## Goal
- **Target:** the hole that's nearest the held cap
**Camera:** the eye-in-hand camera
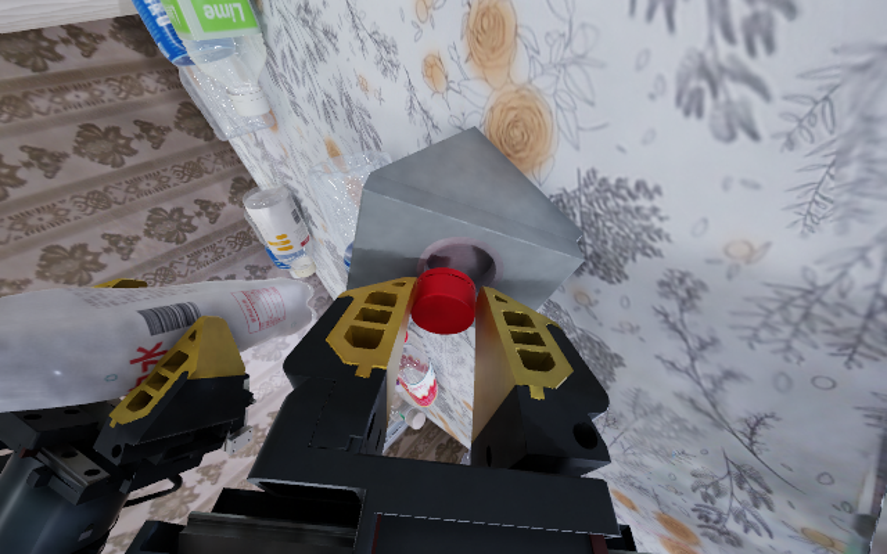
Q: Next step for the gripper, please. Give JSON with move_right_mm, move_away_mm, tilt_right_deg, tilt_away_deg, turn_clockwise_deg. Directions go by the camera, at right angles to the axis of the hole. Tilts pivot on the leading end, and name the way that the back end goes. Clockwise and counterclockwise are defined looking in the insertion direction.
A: {"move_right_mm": 6.7, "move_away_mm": -6.5, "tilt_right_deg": 3, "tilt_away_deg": 0, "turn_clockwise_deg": 0}
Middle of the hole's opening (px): (459, 271)
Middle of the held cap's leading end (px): (445, 289)
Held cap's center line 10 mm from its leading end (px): (443, 305)
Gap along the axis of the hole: 6 mm
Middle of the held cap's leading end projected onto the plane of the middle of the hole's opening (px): (445, 280)
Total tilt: 3°
